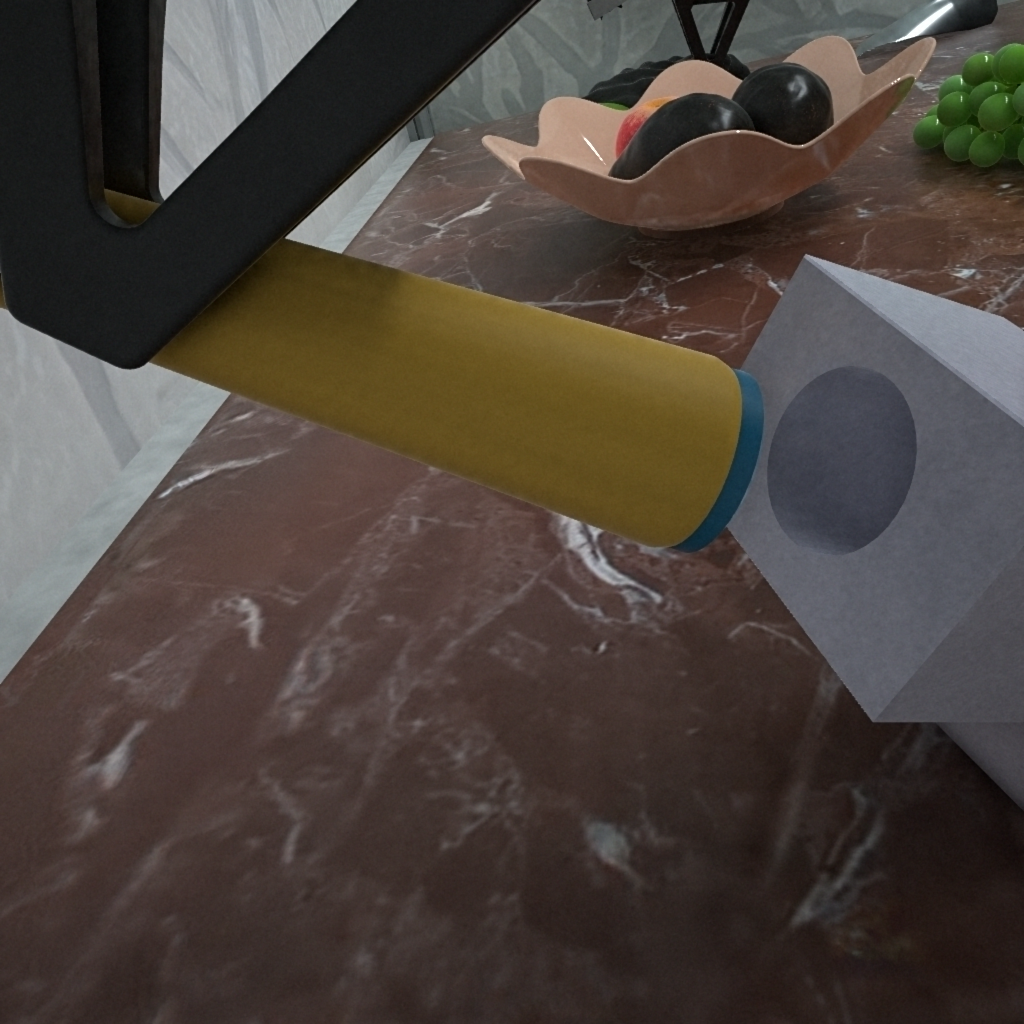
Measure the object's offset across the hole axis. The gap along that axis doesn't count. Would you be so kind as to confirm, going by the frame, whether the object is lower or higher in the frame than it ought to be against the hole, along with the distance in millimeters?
Lower, 3.4 mm

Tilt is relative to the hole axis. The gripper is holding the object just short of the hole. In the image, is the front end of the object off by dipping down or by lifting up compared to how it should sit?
down

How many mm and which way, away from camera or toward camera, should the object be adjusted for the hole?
0.6 mm toward the camera.

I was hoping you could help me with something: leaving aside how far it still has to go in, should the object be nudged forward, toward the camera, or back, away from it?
forward

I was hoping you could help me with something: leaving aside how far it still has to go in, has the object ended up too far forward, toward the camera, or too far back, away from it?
back

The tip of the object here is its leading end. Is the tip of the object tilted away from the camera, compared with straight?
No

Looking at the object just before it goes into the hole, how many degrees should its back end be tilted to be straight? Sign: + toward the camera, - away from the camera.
+13°

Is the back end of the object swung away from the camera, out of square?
Yes
